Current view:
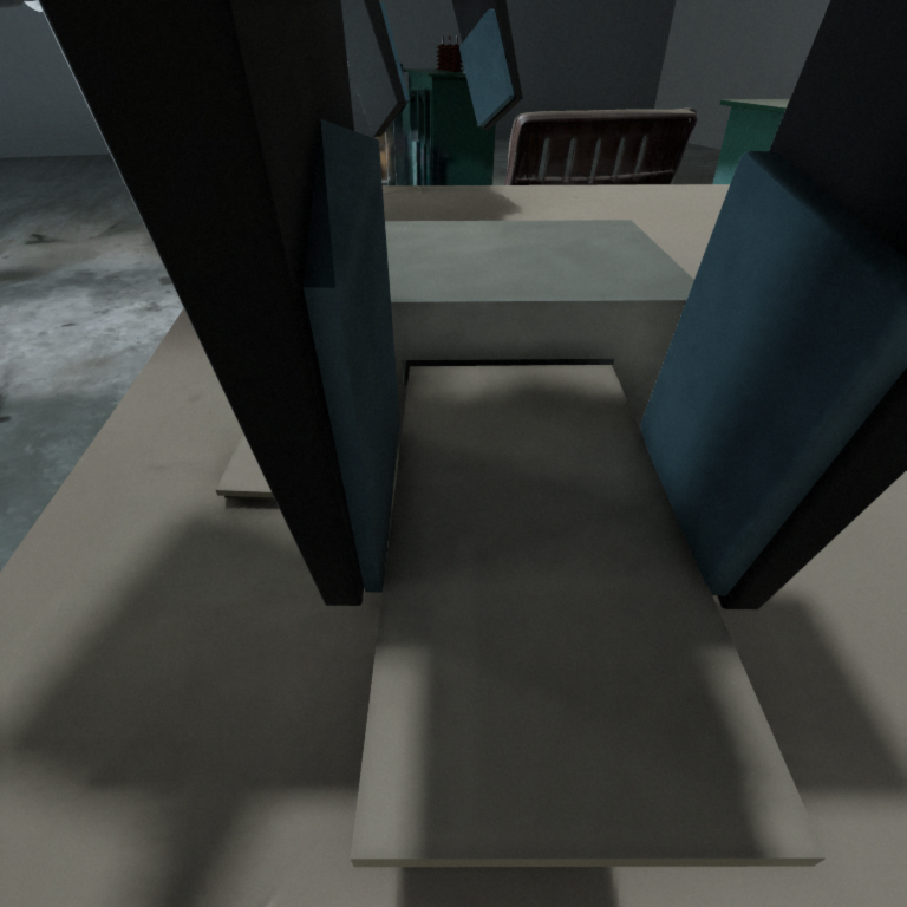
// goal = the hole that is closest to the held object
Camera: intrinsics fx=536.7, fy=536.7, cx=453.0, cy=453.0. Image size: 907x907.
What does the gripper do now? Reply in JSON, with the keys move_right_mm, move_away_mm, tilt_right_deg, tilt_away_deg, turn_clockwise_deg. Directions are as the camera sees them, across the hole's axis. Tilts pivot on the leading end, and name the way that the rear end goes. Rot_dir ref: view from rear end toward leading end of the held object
{"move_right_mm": -0.5, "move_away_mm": 1.8, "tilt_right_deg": 1, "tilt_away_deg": -2, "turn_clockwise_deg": 0}
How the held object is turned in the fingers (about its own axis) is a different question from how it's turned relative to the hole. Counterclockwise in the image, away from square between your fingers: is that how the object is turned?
Yes
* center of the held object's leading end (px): (510, 371)
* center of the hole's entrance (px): (507, 372)
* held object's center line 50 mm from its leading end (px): (547, 613)
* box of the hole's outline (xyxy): [401, 358, 614, 385]
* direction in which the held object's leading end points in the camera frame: [0.00, -0.64, 0.77]
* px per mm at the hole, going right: 5.4
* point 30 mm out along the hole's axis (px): (527, 475)
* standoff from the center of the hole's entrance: 3.0 mm
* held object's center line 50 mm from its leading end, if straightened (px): (556, 600)
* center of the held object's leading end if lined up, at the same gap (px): (509, 380)
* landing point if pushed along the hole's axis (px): (508, 363)
